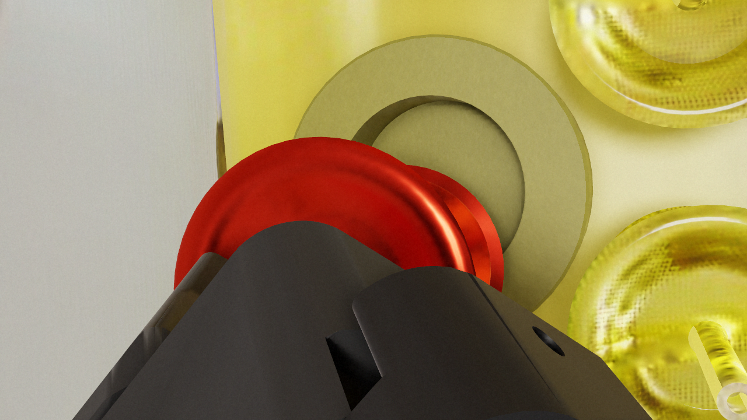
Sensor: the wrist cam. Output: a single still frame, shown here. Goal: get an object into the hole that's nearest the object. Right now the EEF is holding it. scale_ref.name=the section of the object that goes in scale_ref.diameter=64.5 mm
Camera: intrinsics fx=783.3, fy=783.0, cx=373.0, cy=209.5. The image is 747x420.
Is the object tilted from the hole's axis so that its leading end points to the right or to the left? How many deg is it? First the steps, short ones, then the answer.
Leading end at (402, 266)
10 mm back along its center line: (393, 270)
If it were straight, that would be at (393, 271)
The difference has a component of 0.3 px to the right
At about 3.16 px/mm, that's 0.3 / 3.16 = 0.1 mm
Its back end leans asin(0.1 / 10) = 1° that way, so its leading end points to the left
=> 1 deg left
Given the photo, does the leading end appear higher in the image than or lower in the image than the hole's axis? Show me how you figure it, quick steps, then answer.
Leading end at (402, 266), hole at (427, 192)
Gap along the axis ≈ 26.2 mm
Pushed straight in, it lands at (422, 257)
Its miss has a component of 65.1 px toward the bottom of the picture
Scale that way ≈ 2.87 px/mm
Offset = 65.1 / 2.87 = 22.7 mm
=> Lower
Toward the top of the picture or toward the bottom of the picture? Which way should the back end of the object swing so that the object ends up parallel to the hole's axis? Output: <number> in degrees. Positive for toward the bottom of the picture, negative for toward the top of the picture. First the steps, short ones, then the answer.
Leading end at (402, 266)
10 mm back along its center line: (393, 270)
If it were straight, that would be at (393, 271)
The difference has a component of 1.0 px toward the top of the picture
At about 3.26 px/mm, that's 1.0 / 3.26 = 0.3 mm
Its back end leans asin(0.3 / 10) = 2° that way, so its leading end points toward the bottom of the picture
=> 2
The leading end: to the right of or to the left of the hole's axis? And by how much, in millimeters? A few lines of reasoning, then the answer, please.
Leading end at (402, 266), hole at (427, 192)
Gap along the axis ≈ 26.2 mm
Pushed straight in, it lands at (422, 257)
Its miss has a component of 5.0 px to the left
Scale that way ≈ 2.8 px/mm
Offset = 5.0 / 2.8 = 1.8 mm
=> 1.8 mm left
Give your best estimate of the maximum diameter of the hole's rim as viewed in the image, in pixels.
192
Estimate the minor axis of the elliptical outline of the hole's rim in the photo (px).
186
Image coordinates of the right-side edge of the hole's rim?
(525, 193)
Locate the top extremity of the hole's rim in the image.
(428, 95)
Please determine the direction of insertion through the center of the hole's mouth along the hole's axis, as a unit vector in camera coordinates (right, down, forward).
[0.30, -0.06, 0.95]
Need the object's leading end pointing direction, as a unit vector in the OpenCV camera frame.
[0.29, -0.03, 0.96]
